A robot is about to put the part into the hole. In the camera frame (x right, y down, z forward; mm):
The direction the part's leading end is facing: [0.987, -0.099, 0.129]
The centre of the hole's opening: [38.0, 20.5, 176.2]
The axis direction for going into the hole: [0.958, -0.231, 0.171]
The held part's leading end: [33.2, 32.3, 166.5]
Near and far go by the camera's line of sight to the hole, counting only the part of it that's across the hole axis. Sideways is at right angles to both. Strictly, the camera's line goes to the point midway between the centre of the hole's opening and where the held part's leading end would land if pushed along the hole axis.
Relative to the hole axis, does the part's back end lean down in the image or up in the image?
up
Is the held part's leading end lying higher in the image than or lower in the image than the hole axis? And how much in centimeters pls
1.2 cm lower
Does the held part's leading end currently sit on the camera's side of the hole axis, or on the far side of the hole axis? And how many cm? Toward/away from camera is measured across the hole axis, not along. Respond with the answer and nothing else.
0.6 cm to the camera's side
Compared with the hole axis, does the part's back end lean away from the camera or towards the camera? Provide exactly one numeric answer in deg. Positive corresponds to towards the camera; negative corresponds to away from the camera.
-1
